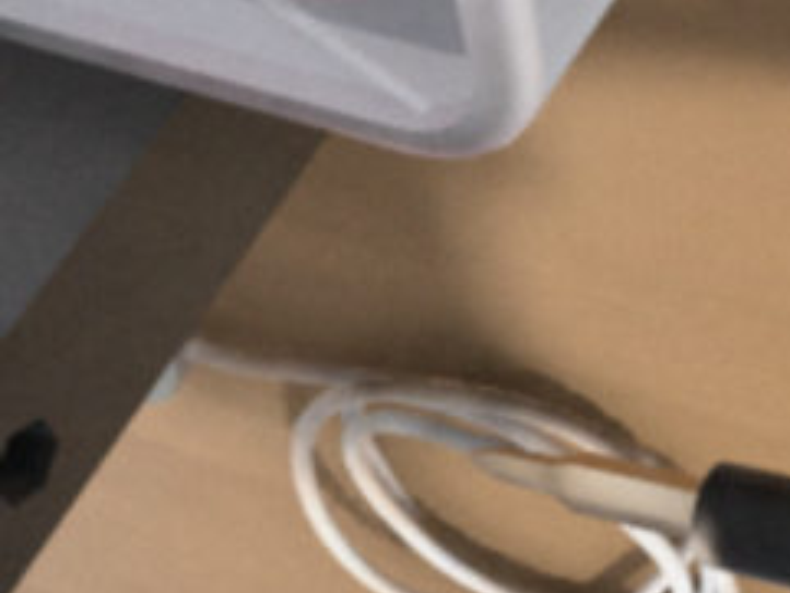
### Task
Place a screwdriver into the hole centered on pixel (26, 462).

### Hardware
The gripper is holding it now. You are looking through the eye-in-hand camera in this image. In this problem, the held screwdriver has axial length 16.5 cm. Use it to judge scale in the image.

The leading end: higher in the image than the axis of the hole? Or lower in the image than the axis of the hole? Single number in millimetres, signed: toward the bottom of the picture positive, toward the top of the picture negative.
-9.4
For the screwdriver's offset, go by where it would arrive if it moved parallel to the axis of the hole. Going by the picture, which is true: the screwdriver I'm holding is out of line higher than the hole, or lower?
higher
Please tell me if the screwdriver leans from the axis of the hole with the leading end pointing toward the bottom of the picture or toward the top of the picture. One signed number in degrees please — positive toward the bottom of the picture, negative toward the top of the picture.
2
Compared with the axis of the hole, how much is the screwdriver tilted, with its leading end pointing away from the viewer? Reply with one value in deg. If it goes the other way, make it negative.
5
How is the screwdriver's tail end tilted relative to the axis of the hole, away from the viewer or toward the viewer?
toward
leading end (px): [473, 456]
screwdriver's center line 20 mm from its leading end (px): [734, 518]
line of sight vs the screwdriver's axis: 60°
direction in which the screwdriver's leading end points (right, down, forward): [-0.92, -0.17, 0.36]
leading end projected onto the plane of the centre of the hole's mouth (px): [70, 339]
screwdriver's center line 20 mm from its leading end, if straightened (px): [739, 534]
